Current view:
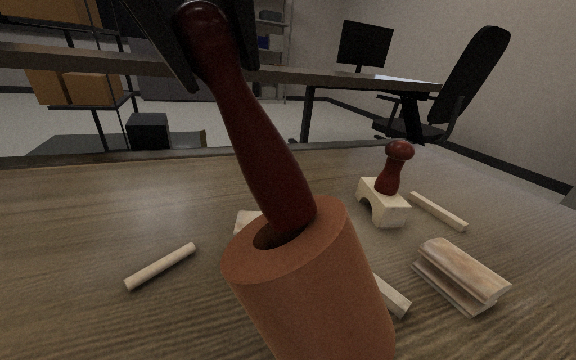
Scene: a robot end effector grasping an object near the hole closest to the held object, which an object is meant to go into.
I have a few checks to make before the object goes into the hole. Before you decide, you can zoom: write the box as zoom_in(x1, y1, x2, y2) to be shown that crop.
zoom_in(140, 0, 450, 310)
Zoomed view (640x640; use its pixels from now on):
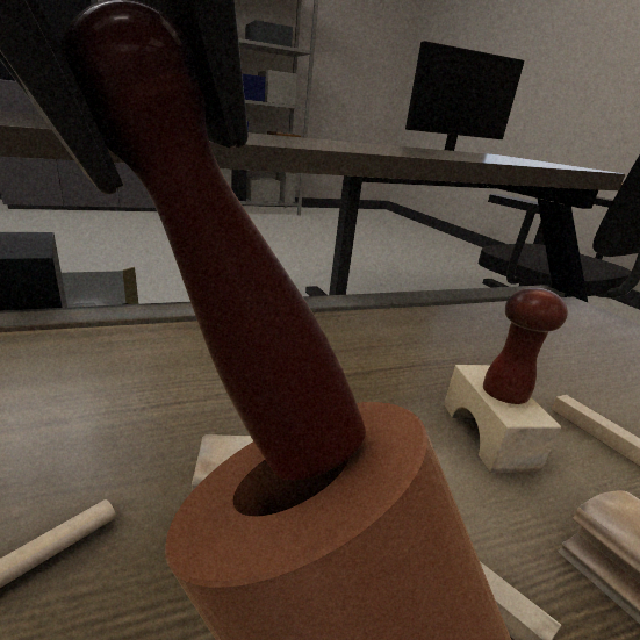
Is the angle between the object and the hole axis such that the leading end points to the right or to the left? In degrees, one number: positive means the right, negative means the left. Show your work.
Leading end at (320, 450)
50 mm back along its center line: (181, 169)
If it were straight, that would be at (183, 168)
The difference has a component of 2.1 px to the left
At about 6.81 px/mm, that's 2.1 / 6.81 = 0.3 mm
Its tail end leans asin(0.3 / 50) = 0° that way
So: 0
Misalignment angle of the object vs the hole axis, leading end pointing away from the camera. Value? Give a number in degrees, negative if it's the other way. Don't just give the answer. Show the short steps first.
Leading end at (320, 450)
50 mm back along its center line: (181, 169)
If it were straight, that would be at (183, 168)
The difference has a component of 0.4 px further from the camera
At about 1.77 px/mm, that's 0.4 / 1.77 = 0.2 mm
Its tail end leans asin(0.2 / 50) = 0° that way
So: 0
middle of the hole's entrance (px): (291, 472)
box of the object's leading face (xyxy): [274, 423, 367, 483]
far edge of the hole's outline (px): (282, 449)
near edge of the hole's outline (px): (303, 502)
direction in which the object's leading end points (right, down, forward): [0.42, 0.87, 0.25]
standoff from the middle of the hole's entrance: 1.4 mm
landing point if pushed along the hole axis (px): (323, 457)
